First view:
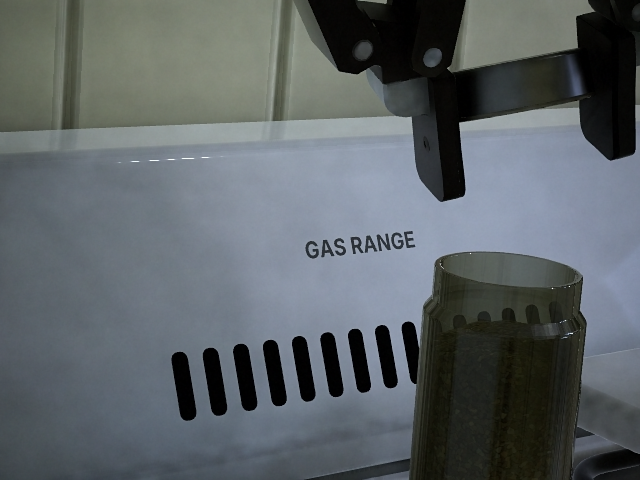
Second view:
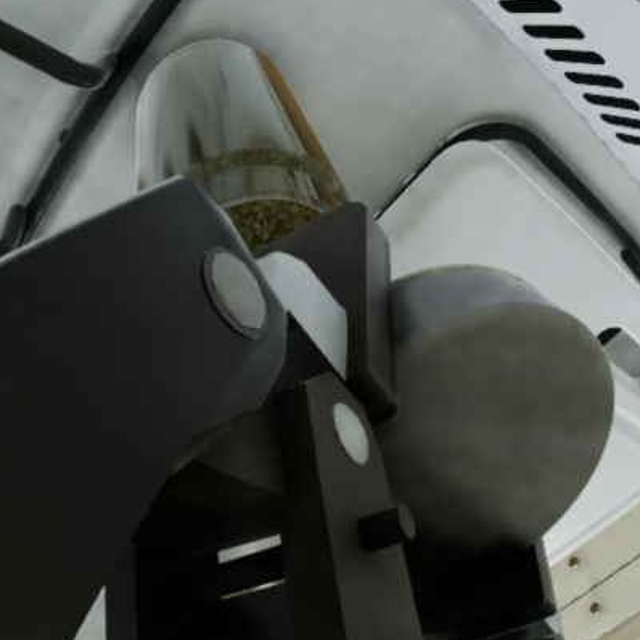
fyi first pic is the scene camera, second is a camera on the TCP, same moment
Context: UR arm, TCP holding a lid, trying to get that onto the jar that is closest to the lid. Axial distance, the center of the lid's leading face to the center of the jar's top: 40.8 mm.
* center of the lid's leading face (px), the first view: [514, 110]
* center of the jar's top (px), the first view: [508, 268]
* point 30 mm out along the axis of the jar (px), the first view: [519, 160]
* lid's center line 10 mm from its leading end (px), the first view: [507, 74]
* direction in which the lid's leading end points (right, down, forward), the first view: [0.19, 0.98, 0.09]
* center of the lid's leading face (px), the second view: [434, 414]
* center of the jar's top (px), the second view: [261, 286]
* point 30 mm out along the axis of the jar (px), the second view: [297, 407]
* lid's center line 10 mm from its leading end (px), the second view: [468, 453]
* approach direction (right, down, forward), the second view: [-0.33, -0.70, 0.64]
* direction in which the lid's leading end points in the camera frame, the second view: [-0.40, -0.46, 0.79]
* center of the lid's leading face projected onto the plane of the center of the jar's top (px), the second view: [353, 249]
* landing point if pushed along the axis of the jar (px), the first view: [500, 253]
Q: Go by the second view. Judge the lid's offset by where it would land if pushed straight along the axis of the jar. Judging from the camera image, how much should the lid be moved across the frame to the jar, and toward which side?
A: 18.4 mm toward the left
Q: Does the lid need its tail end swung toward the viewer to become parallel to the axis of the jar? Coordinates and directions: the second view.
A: no
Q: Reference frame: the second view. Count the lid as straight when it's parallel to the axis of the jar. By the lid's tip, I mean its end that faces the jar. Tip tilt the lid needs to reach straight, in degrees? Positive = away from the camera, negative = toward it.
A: -14.8°
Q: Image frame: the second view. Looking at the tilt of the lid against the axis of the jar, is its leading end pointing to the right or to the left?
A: left
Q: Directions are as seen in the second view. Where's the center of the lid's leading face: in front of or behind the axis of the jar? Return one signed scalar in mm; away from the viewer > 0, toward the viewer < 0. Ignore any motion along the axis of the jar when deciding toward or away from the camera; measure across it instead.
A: -0.1
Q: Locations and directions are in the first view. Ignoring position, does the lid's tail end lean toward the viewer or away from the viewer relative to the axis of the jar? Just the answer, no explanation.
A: away
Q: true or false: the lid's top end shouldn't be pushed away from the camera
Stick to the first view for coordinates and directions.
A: true
